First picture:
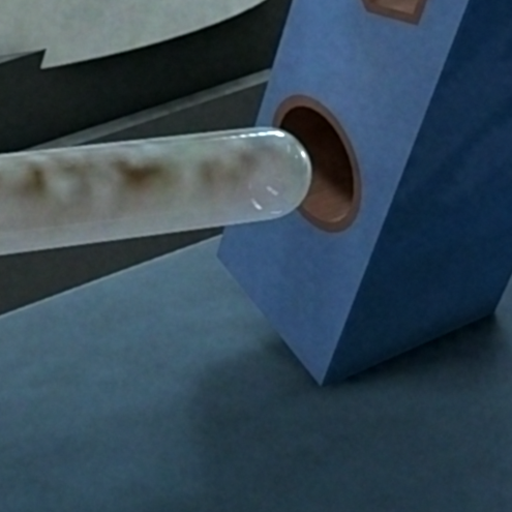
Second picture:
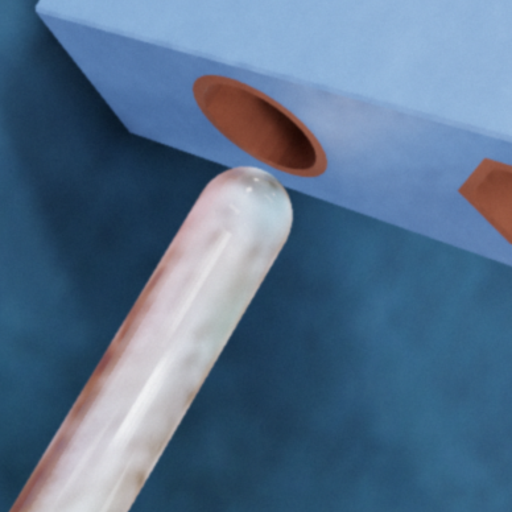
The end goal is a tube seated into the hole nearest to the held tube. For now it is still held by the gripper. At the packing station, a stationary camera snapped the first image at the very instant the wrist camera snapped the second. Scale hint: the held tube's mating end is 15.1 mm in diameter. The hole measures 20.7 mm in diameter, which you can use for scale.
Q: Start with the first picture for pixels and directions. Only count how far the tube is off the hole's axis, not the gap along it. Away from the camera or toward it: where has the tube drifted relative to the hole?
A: Toward it

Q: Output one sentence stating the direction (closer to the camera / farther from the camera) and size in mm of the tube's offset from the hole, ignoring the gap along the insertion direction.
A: The tube is 5.2 mm closer to the camera.

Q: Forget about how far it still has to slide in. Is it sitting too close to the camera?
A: Yes

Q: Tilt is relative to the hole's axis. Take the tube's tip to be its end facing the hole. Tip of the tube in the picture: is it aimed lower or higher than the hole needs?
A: lower

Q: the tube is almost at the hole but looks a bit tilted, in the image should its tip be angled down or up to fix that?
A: its tip should be angled up.
